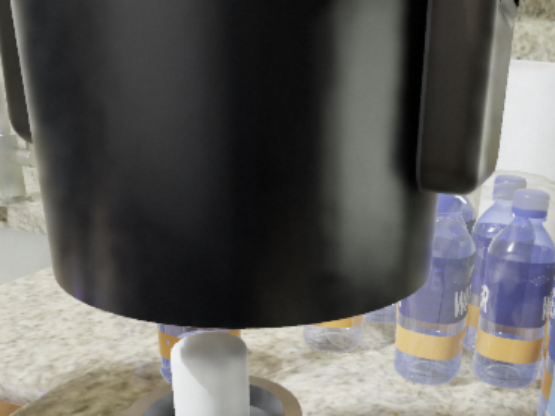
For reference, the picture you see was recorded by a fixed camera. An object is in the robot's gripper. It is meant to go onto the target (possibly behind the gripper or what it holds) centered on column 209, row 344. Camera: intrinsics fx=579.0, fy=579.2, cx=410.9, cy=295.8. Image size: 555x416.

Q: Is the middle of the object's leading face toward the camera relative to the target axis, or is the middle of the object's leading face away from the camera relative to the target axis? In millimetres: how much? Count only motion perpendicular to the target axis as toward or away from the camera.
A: 5.9 mm toward
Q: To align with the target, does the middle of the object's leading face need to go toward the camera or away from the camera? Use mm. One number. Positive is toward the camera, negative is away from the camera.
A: -5.9
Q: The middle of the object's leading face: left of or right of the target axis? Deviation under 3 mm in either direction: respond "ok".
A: Right
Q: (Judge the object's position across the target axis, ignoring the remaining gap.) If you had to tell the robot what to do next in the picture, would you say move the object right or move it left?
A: I'd say move it left.
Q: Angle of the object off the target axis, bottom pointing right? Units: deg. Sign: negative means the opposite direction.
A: 0
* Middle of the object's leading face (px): x=257, y=256
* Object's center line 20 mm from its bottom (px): x=254, y=113
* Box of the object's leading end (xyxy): [54, 212, 431, 330]
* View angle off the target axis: 63°
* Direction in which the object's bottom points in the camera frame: [-0.08, 0.93, 0.37]
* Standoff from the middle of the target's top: 17.0 mm
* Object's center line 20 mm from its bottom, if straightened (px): x=254, y=113
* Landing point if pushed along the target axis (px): x=259, y=358
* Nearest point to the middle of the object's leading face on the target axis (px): x=204, y=244
